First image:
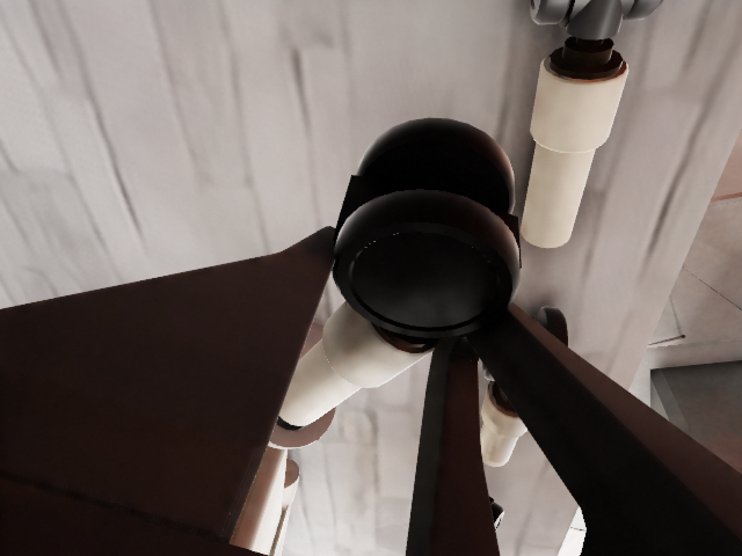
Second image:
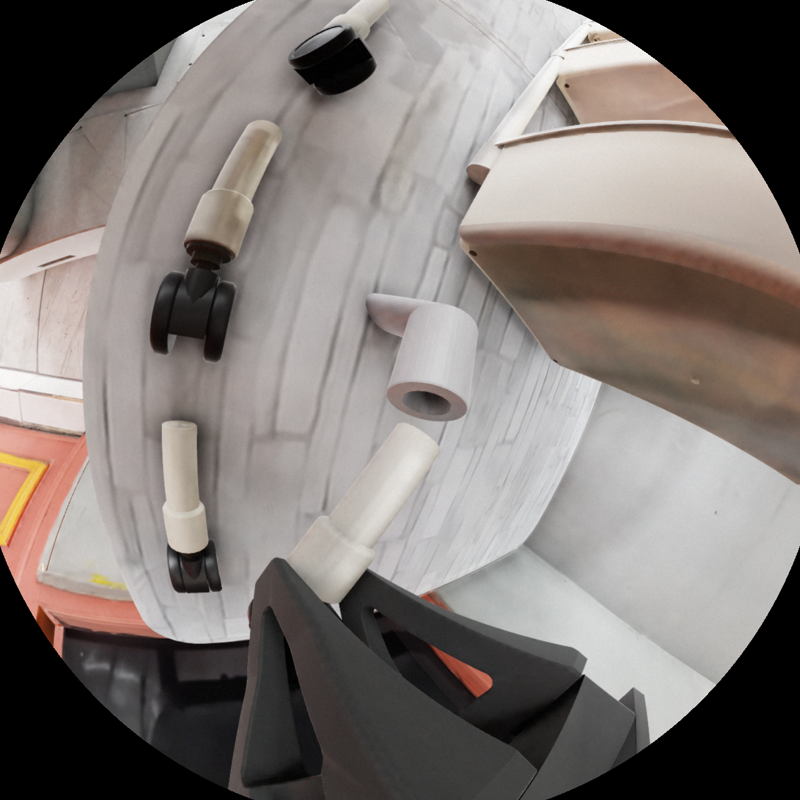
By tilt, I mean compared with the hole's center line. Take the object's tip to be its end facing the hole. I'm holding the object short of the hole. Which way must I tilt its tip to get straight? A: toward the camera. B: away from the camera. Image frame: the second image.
B
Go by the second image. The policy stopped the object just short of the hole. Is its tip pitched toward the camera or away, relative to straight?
Its tip is pitched toward the camera.
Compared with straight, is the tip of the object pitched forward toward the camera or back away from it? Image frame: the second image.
The tip is pitched forward toward the camera.
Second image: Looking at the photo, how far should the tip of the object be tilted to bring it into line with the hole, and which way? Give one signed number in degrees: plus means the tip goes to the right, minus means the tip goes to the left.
-21.4°
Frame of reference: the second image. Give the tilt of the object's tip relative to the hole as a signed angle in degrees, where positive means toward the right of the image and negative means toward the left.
+21.4°
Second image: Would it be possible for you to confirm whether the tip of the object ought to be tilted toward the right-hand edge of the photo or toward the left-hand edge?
It ought to be tilted toward the left-hand edge.
